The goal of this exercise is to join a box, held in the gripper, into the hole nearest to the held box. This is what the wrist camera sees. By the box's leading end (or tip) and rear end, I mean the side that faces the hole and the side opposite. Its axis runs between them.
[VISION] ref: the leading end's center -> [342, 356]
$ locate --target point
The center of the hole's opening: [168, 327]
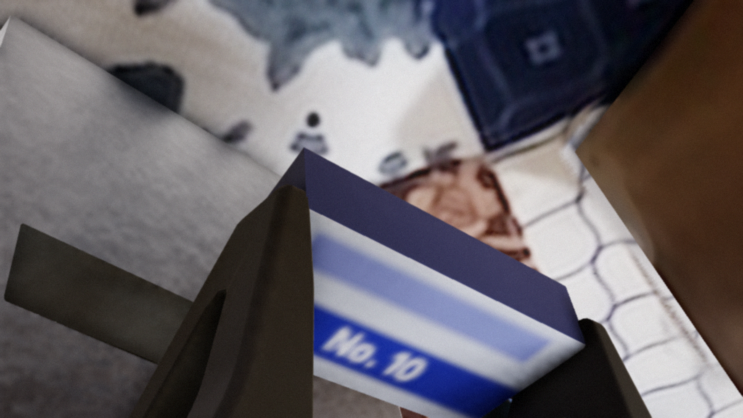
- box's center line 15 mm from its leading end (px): [400, 301]
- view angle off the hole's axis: 54 degrees
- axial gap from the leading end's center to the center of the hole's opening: 20 mm
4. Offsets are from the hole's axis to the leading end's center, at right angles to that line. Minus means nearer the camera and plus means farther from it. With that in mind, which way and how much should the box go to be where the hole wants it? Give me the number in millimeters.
-1 mm
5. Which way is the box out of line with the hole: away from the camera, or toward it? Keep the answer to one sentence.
It is out of line away from the camera.
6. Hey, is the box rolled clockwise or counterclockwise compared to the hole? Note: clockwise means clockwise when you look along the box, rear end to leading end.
clockwise
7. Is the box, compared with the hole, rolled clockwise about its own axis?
yes
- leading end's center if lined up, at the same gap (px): [240, 252]
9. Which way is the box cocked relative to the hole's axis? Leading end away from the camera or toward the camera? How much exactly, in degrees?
8 degrees away
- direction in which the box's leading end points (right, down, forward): [-0.60, 0.63, 0.49]
